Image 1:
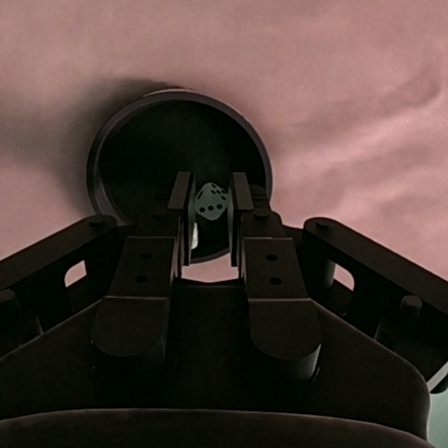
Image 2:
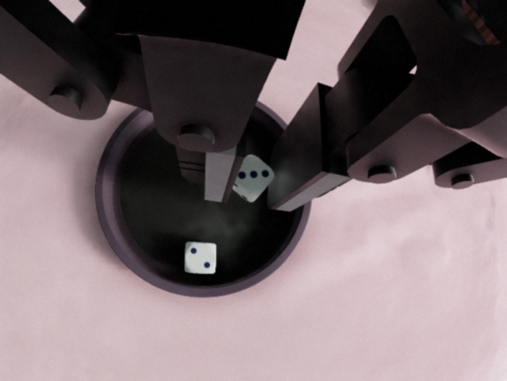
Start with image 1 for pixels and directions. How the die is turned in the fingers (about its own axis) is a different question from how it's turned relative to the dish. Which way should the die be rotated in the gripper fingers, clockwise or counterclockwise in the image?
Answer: Counterclockwise
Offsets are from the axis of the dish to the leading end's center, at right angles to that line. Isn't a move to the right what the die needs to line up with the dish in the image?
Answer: No
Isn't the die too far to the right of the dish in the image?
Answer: Yes
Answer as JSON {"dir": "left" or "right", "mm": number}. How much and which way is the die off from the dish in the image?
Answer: {"dir": "right", "mm": 15.0}
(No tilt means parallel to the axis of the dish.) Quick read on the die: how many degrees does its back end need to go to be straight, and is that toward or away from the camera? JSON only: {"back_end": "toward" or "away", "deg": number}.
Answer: {"back_end": "toward", "deg": 4.8}
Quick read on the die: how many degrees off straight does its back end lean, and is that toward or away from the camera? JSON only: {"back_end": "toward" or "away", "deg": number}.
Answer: {"back_end": "away", "deg": 4.8}
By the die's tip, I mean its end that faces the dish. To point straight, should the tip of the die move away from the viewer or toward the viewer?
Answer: away
